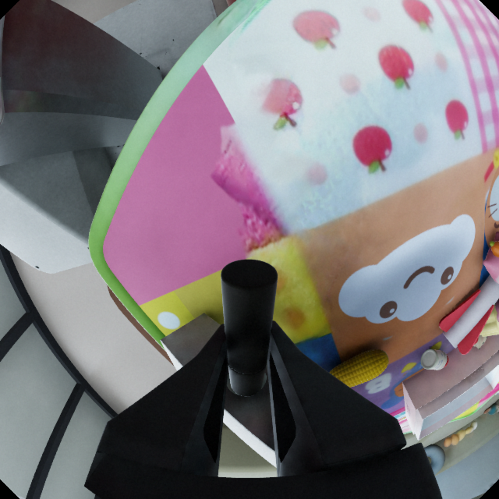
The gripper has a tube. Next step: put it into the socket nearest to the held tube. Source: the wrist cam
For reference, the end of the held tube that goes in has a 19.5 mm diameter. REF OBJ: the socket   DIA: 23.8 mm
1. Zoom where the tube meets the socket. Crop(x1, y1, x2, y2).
crop(190, 280, 360, 450)
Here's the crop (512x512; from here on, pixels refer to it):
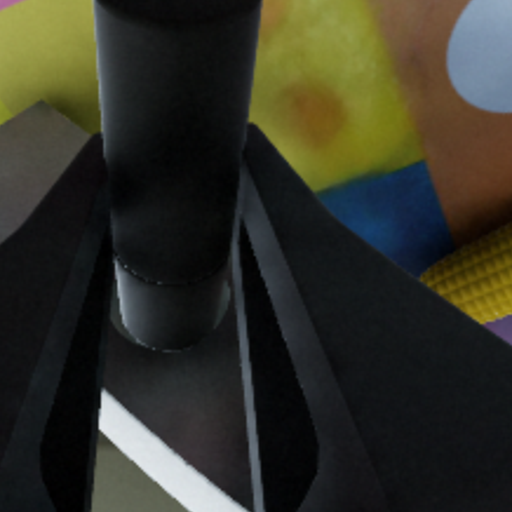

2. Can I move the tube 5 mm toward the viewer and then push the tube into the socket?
No. That move goes the wrong way. Tilt the tube's tail end 9 degrees to the left and 2 degrees away from the viewer, pivoting on its leading end. Move the tube 5 mm away from the viewer. Then slide it straight in.

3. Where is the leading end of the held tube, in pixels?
(169, 312)

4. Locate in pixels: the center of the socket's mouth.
(167, 297)

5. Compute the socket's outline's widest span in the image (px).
123 px

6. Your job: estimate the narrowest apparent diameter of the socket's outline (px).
97 px

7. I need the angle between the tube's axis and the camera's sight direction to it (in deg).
31 degrees

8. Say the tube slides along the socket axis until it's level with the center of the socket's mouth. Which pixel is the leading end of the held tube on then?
(171, 318)

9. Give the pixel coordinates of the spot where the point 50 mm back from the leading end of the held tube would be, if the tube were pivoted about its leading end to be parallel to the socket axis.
(117, 127)
